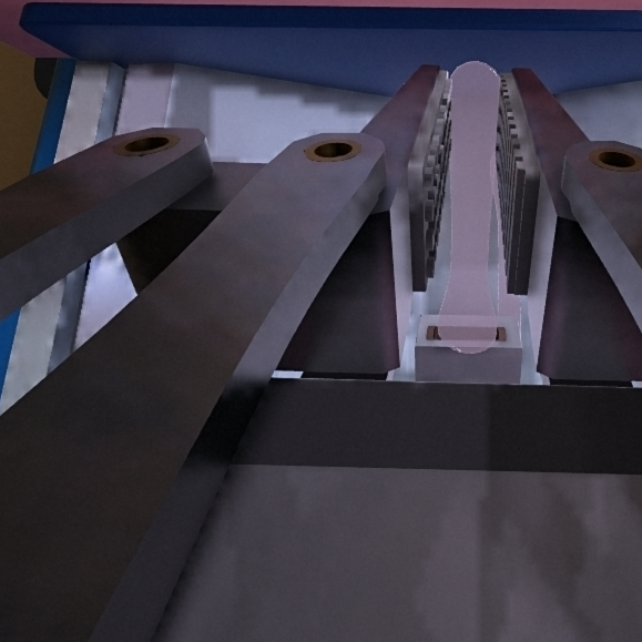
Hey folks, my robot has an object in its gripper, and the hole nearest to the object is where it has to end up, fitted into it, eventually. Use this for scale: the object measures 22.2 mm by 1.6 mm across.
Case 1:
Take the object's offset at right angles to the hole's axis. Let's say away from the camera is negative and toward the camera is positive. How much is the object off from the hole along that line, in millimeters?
+12.4 mm
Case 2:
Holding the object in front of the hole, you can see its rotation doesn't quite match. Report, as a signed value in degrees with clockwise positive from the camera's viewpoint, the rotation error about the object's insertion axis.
+6 degrees
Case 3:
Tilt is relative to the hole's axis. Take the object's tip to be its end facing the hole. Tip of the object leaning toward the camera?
No
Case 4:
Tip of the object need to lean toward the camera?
Yes
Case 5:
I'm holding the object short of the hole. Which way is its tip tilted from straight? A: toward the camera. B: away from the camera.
B
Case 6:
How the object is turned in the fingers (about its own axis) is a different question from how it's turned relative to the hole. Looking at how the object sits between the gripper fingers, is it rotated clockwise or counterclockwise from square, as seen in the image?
Clockwise
